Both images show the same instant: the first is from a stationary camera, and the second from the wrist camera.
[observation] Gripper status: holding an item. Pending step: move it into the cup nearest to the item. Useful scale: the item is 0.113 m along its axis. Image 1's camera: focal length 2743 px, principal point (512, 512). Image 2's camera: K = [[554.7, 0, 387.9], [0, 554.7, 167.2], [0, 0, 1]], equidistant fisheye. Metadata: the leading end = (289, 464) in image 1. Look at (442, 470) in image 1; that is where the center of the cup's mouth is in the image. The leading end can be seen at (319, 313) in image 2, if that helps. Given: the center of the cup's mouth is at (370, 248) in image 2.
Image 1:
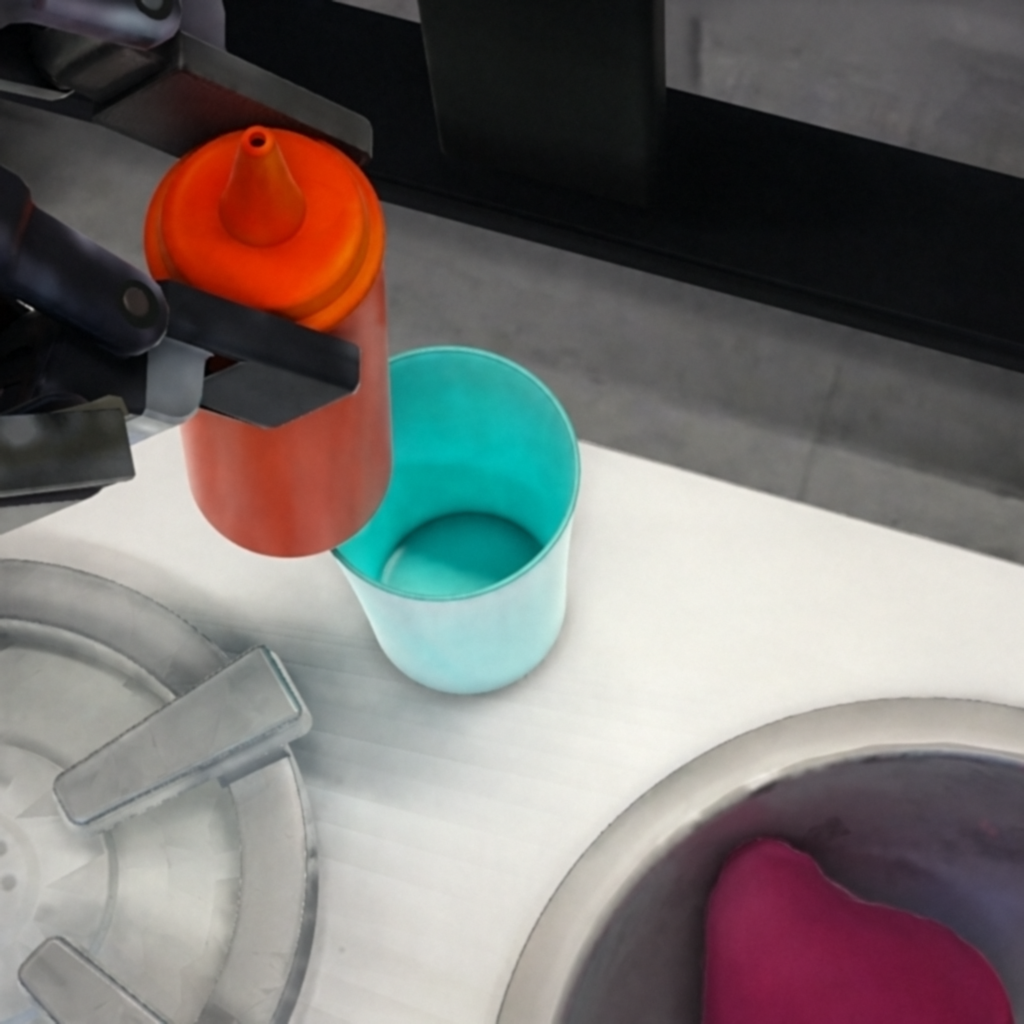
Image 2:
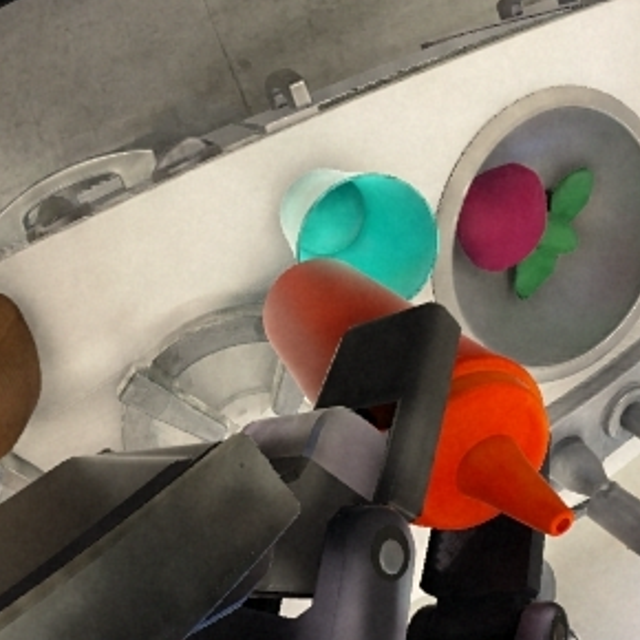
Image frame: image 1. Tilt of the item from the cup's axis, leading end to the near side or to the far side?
far side

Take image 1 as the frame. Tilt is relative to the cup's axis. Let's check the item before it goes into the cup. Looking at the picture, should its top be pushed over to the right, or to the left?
Left

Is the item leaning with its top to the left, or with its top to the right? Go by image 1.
Top to the right

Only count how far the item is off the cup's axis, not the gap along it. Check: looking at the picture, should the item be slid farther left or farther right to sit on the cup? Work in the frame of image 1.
Farther right

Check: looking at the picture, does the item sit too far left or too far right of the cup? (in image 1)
Too far left
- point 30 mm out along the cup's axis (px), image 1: (428, 400)
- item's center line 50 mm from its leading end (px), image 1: (278, 341)
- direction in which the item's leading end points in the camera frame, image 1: [-0.04, 0.37, 0.93]
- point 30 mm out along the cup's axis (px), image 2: (404, 273)
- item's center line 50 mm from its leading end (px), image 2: (383, 373)
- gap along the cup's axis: 6.9 mm
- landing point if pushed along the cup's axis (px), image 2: (314, 305)
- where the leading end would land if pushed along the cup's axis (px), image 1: (294, 479)

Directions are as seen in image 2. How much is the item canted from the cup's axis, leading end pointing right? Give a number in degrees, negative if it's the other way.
-4

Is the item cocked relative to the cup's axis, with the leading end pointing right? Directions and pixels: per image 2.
no
